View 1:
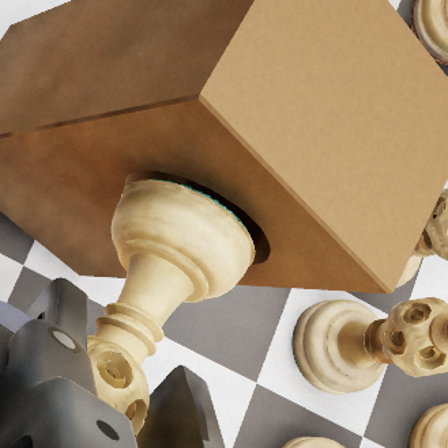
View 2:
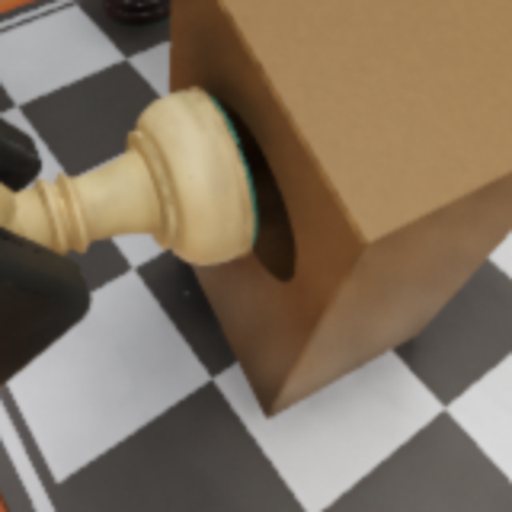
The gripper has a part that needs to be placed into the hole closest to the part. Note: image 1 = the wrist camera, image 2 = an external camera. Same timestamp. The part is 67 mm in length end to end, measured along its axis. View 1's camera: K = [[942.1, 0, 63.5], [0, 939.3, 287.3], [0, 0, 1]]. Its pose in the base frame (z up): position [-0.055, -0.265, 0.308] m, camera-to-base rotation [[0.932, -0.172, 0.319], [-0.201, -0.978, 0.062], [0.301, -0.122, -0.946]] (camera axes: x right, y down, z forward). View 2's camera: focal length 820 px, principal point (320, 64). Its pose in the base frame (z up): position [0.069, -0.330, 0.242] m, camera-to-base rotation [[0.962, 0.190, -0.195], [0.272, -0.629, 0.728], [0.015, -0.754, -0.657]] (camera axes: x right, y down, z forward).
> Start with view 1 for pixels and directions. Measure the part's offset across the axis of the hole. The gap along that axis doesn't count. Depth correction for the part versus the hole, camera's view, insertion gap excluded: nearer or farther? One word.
farther
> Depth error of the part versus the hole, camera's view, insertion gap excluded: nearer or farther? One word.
nearer
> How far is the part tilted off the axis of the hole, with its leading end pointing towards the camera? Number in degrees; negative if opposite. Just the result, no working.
-6
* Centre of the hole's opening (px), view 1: (195, 220)
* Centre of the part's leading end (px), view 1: (188, 223)
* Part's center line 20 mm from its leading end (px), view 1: (143, 304)
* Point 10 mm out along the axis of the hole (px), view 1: (173, 260)
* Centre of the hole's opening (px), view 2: (248, 190)
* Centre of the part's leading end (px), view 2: (221, 170)
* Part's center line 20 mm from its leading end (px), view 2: (102, 208)
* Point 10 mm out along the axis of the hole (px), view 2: (193, 214)
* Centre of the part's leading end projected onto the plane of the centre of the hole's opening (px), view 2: (240, 162)
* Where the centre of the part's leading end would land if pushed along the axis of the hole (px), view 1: (196, 209)
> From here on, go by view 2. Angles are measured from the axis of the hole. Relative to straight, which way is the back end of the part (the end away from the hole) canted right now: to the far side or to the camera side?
Camera side
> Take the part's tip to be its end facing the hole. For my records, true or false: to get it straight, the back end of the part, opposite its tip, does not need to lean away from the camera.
False
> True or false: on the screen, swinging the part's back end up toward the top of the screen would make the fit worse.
True
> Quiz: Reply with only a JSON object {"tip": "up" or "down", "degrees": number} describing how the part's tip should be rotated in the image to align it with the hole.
{"tip": "up", "degrees": 5}
